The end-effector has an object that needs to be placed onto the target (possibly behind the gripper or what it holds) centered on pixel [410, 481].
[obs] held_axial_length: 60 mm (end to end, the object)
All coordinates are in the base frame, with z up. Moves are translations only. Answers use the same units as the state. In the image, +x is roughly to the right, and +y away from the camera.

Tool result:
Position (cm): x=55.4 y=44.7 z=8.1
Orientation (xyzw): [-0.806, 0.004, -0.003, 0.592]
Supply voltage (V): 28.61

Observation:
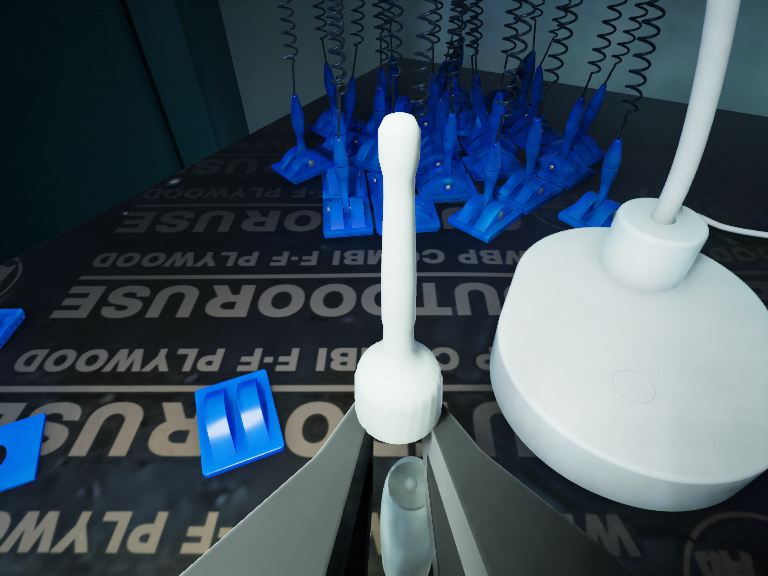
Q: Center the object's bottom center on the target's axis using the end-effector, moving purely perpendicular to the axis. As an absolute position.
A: x=55.8 y=45.1 z=8.1

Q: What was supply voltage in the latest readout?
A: 28.61 V
